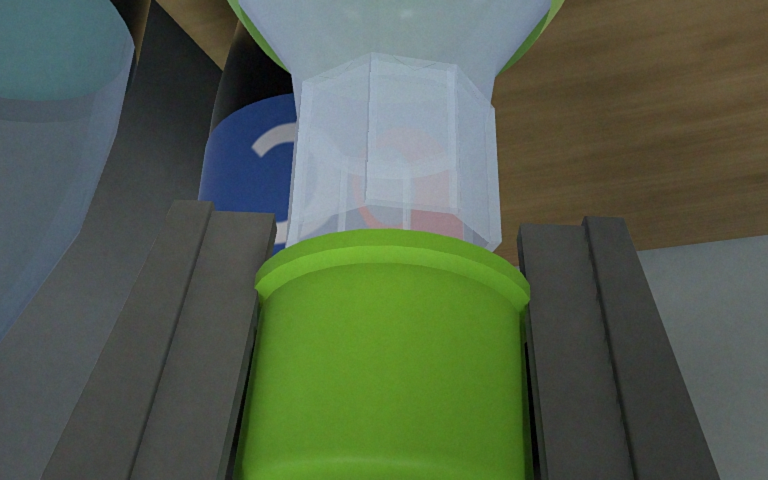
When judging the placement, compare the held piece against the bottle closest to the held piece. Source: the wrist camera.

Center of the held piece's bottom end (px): (391, 308)
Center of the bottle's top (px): (390, 249)
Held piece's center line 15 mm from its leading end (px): (385, 434)
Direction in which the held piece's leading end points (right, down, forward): [0.05, -0.83, 0.56]

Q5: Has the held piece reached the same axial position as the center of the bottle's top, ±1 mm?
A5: No
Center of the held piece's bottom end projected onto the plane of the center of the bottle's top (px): (392, 247)

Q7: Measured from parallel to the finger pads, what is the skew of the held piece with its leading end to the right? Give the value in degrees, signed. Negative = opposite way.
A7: 0

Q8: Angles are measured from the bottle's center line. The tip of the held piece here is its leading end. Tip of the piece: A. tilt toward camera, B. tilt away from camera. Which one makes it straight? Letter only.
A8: A

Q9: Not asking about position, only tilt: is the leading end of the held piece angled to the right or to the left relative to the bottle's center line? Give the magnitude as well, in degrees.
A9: Right, 2°

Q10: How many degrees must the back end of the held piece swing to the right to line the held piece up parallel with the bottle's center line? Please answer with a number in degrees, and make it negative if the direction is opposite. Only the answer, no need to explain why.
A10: 2
